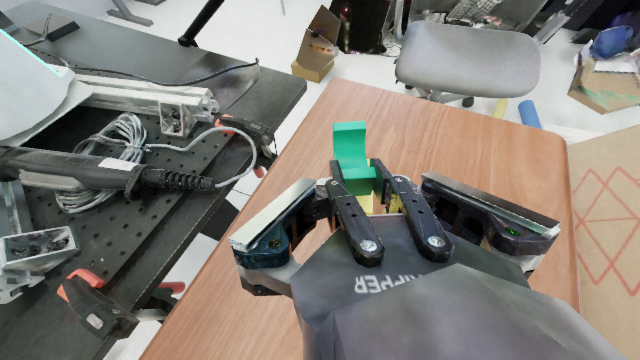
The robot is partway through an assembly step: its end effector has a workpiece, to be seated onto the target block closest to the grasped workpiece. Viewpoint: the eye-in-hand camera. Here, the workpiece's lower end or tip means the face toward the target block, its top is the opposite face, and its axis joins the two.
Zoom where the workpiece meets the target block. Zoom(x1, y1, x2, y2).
zoom(280, 110, 400, 230)
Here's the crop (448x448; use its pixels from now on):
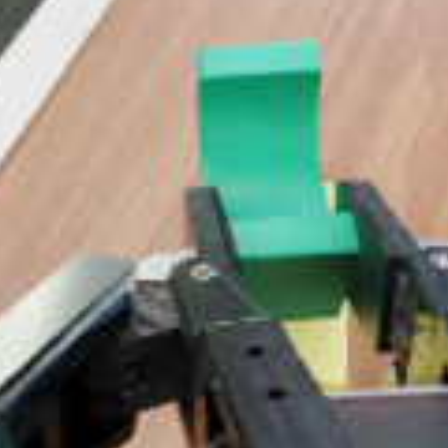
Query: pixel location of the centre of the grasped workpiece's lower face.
(261, 216)
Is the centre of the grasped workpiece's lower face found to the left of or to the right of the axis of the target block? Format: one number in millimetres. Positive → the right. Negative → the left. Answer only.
-11
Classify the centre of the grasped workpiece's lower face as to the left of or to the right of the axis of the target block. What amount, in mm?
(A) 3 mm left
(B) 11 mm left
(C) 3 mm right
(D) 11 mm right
B
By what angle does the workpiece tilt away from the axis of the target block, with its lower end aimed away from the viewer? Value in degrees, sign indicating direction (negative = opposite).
-2
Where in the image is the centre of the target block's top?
(293, 272)
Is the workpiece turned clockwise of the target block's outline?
No.
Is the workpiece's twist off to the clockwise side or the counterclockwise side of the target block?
counterclockwise
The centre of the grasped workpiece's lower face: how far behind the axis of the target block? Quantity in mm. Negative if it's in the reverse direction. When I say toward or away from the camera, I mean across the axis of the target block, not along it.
4
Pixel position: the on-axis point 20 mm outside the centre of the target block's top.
(302, 233)
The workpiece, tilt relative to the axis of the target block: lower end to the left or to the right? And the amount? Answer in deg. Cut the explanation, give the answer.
0°
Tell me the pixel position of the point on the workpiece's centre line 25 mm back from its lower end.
(270, 153)
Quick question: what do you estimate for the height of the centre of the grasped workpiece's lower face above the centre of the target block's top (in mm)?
17 mm
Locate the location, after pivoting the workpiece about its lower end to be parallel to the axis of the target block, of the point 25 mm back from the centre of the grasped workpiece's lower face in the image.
(270, 157)
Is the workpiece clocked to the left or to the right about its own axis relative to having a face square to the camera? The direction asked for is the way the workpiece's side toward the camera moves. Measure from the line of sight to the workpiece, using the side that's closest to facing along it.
Right
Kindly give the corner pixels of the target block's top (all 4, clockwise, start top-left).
(245, 175), (349, 183), (349, 385), (229, 372)
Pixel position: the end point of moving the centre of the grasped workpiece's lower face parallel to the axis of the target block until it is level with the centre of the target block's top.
(256, 250)
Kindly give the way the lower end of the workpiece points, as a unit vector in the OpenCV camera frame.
[0.05, 0.52, 0.86]
